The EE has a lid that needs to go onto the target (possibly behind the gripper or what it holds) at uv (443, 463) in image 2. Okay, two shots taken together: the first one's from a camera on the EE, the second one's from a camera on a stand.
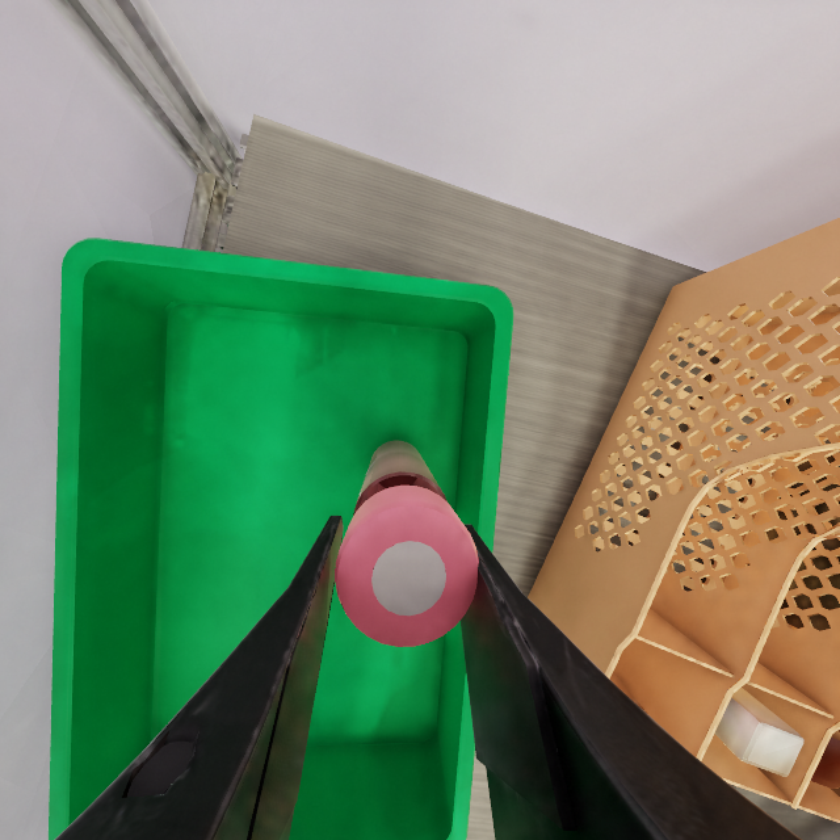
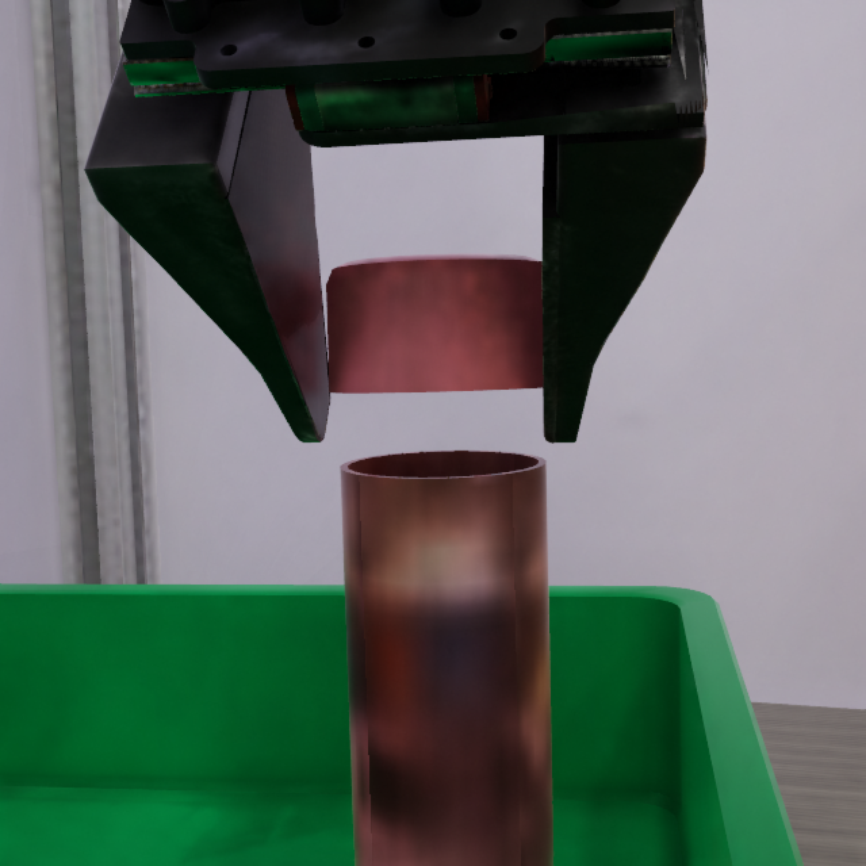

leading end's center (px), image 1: (405, 544)
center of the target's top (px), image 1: (402, 519)
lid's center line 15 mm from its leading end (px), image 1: (407, 562)

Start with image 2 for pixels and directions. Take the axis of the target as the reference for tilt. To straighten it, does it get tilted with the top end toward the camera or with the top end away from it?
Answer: Top toward

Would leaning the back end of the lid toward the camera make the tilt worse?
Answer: No

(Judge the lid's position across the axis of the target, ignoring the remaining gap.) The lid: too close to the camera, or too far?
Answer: Too close

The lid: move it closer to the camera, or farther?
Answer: Farther

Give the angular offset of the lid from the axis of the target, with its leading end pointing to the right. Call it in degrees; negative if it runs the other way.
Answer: 0
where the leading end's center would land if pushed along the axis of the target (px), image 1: (403, 527)
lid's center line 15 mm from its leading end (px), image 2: (440, 312)
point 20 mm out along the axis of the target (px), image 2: (440, 363)
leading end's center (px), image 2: (442, 389)

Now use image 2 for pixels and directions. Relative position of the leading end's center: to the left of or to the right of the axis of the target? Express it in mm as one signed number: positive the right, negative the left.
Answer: 0
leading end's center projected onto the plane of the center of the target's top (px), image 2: (444, 465)
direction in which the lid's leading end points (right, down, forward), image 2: [0.03, 1.00, 0.05]
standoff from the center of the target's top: 15 mm

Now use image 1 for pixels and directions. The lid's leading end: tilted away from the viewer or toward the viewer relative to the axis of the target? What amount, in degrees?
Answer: 3° away

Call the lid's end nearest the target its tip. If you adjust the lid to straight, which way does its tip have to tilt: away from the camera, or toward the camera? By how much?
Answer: Toward the camera, 3 degrees
